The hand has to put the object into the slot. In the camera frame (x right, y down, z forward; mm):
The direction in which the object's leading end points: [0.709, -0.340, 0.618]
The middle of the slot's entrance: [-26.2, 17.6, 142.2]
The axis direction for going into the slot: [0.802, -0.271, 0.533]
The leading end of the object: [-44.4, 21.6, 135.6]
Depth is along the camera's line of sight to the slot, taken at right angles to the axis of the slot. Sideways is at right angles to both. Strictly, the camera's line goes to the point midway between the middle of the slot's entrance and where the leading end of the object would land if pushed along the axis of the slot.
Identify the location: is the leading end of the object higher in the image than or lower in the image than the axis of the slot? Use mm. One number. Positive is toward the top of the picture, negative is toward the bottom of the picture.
2

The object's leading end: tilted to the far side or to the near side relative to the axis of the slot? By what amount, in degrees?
6° to the far side

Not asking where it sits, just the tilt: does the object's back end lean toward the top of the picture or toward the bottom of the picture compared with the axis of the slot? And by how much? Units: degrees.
6° down

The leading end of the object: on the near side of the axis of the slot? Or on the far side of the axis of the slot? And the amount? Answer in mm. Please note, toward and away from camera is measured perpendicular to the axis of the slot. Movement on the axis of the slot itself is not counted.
4 mm to the far side
